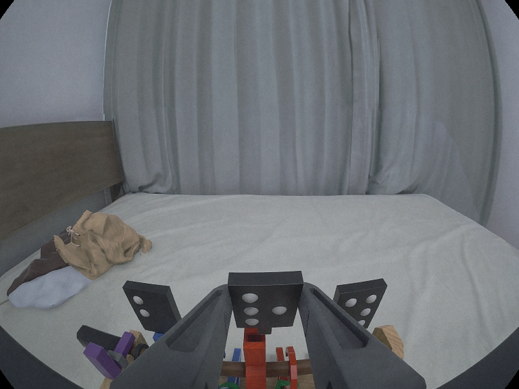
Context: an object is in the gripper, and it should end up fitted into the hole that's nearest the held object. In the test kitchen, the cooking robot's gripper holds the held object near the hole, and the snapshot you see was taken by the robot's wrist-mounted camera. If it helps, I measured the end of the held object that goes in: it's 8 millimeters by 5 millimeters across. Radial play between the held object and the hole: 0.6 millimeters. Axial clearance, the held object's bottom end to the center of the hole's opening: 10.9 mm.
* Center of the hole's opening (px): (254, 337)
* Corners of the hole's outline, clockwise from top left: (246, 333), (262, 333), (262, 341), (246, 341)
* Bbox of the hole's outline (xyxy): [246, 333, 262, 341]
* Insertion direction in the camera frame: [0.02, 0.96, 0.28]
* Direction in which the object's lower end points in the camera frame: [0.01, 0.86, 0.51]
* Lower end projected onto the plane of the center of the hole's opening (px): (264, 342)
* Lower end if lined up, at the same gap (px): (253, 327)
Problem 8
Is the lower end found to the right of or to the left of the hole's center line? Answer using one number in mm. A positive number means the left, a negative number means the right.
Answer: -6
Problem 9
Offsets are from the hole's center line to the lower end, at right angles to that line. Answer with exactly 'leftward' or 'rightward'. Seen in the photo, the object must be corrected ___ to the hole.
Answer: leftward
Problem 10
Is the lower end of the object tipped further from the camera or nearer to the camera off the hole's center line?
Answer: Further
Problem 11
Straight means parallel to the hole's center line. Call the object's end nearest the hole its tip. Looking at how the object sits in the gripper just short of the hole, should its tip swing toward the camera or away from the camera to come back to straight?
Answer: Its tip should swing 15° toward the camera.
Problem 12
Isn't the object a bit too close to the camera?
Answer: Yes
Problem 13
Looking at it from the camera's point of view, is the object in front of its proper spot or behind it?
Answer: front
